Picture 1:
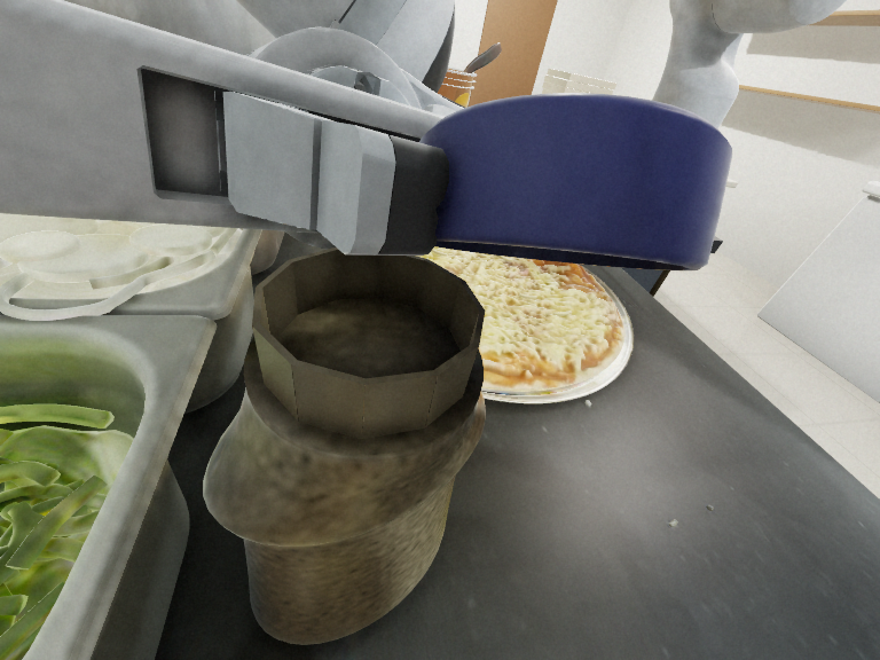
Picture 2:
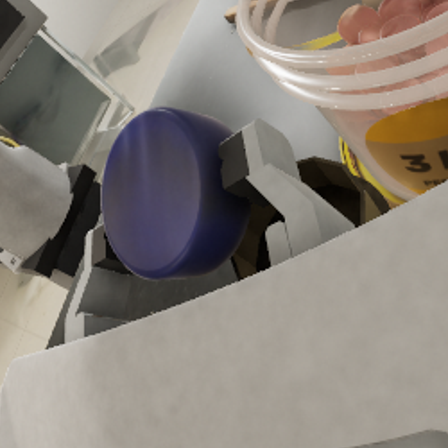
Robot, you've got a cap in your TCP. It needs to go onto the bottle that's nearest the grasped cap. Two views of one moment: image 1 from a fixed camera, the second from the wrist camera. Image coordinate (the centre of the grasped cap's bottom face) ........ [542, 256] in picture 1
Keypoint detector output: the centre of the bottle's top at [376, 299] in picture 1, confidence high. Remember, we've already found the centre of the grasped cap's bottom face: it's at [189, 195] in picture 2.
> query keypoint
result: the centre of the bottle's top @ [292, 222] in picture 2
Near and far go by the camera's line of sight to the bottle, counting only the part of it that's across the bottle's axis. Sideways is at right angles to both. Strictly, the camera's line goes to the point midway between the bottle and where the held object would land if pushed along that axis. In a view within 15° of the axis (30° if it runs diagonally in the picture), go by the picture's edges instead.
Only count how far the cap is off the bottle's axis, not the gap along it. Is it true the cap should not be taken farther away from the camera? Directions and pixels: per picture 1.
Yes

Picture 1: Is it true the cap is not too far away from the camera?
No
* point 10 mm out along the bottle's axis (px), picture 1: [379, 260]
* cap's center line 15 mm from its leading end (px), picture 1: [554, 181]
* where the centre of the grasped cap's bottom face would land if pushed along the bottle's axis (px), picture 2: [216, 216]
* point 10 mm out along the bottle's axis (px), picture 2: [277, 207]
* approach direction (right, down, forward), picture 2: [0.61, 0.57, 0.54]
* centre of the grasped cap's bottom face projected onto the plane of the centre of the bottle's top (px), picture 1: [519, 314]

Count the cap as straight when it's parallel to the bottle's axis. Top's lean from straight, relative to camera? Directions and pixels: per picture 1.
27° away from the camera.
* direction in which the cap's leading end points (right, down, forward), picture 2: [0.71, 0.13, 0.69]
